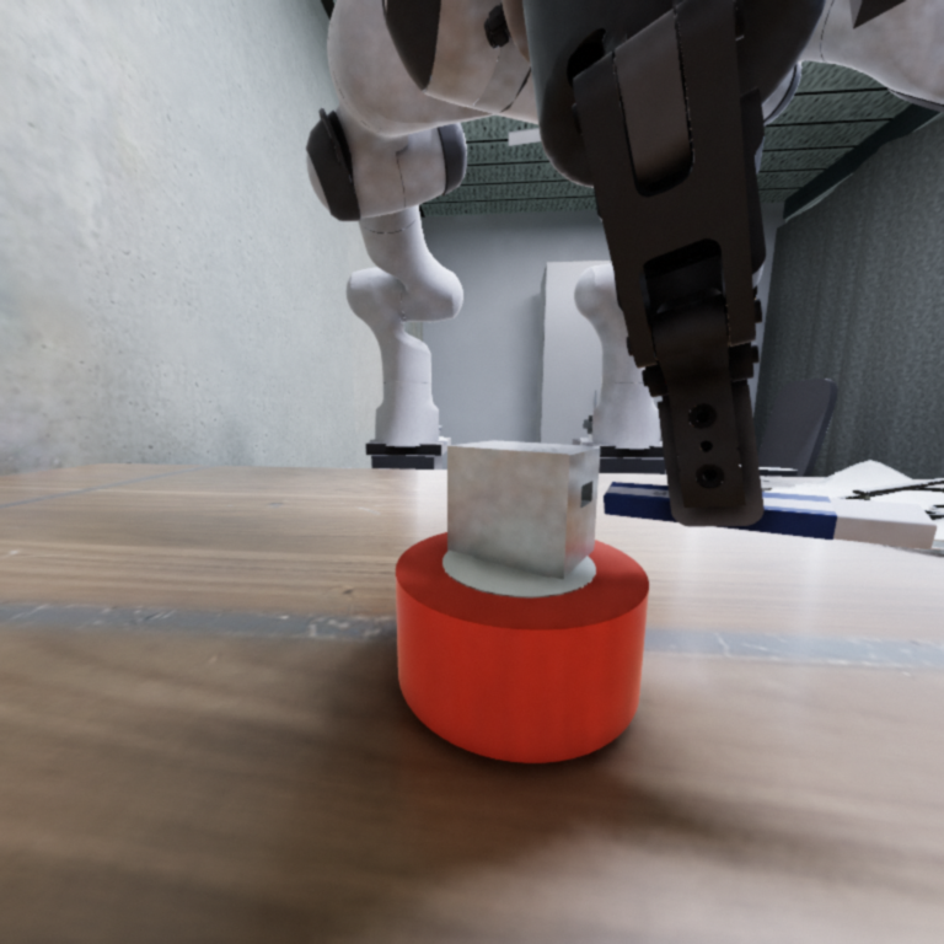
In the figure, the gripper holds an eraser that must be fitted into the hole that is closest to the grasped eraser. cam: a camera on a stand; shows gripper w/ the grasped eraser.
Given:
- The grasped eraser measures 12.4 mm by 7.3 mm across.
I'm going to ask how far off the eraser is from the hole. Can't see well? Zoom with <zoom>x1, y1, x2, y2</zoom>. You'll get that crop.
<zoom>550, 440, 680, 570</zoom>
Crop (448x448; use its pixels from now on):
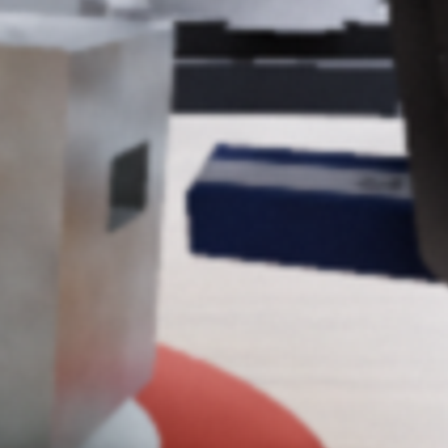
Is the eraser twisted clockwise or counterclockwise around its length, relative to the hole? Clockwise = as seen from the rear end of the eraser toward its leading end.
Counterclockwise
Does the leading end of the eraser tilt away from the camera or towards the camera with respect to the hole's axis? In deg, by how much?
0°
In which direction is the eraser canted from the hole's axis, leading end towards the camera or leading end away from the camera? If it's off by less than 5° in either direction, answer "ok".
ok
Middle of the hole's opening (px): (129, 185)
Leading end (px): (201, 197)
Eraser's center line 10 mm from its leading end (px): (306, 207)
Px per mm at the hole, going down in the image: 9.4
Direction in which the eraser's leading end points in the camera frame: [-0.83, -0.06, 0.55]
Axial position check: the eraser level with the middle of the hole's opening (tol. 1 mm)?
No
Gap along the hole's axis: 0.78 cm
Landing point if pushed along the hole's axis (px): (124, 188)
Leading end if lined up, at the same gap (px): (205, 195)
